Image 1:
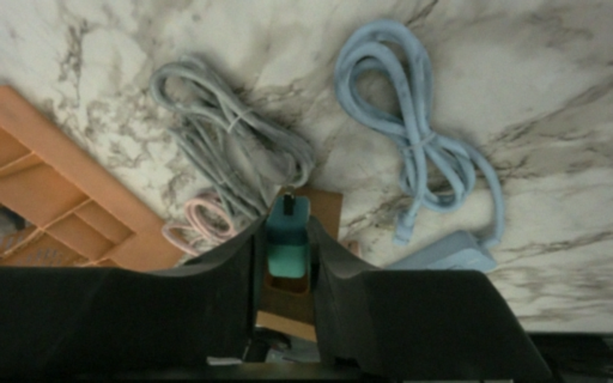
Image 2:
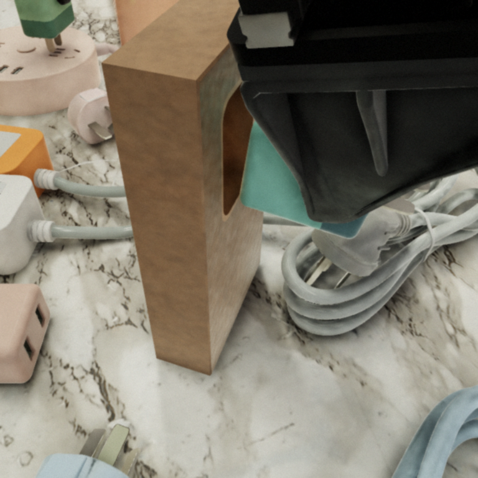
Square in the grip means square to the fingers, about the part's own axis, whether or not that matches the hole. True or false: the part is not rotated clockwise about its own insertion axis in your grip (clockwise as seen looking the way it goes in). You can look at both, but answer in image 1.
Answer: False
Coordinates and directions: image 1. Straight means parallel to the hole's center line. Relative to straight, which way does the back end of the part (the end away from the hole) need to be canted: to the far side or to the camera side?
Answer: Camera side
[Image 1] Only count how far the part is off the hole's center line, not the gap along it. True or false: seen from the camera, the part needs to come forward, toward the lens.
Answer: True
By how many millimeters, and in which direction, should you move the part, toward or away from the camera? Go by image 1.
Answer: 1.7 mm toward the camera
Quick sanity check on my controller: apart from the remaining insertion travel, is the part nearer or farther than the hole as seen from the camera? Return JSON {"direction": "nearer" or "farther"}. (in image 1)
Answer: {"direction": "farther"}
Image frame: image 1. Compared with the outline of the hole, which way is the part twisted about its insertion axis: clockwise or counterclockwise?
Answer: It's twisted counterclockwise.
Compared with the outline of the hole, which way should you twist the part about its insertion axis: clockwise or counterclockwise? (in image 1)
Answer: Twist it clockwise.
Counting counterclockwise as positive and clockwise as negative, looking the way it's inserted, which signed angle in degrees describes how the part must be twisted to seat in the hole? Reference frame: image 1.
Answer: -8.7°
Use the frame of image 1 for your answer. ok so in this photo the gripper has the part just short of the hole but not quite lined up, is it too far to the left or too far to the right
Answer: too far to the left
